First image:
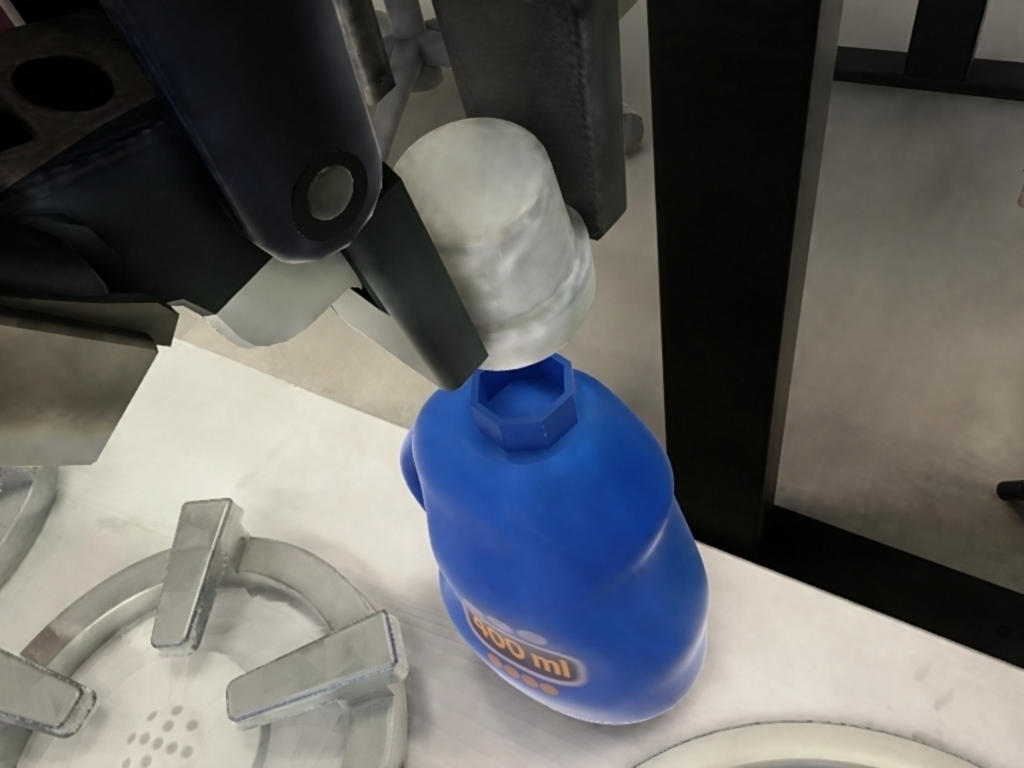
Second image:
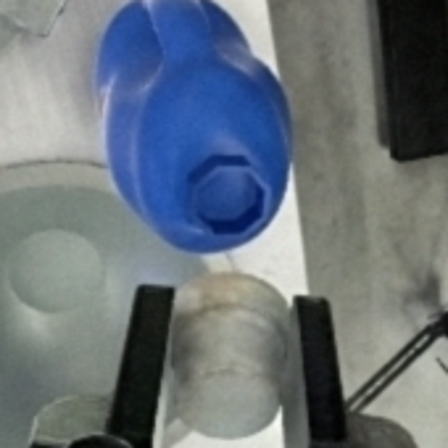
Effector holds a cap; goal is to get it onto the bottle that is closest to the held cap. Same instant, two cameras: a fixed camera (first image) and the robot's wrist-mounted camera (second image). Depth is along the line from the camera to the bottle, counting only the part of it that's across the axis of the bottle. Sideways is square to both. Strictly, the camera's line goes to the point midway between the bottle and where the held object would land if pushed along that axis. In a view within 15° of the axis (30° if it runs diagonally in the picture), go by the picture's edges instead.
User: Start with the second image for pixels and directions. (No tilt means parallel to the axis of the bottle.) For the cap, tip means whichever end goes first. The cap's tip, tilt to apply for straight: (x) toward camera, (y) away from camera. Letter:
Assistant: y
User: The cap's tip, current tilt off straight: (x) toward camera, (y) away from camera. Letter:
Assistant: x
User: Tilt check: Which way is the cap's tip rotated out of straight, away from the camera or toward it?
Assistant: The tip is rotated 3° toward the camera.
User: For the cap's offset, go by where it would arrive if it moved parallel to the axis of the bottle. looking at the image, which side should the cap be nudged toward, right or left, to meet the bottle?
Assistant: right
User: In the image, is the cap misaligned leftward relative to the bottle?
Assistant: Yes
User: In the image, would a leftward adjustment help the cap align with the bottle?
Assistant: No
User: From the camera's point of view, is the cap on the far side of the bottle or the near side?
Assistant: The far side
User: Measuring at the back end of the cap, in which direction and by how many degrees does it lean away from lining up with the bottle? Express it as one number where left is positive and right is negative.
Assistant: +14°
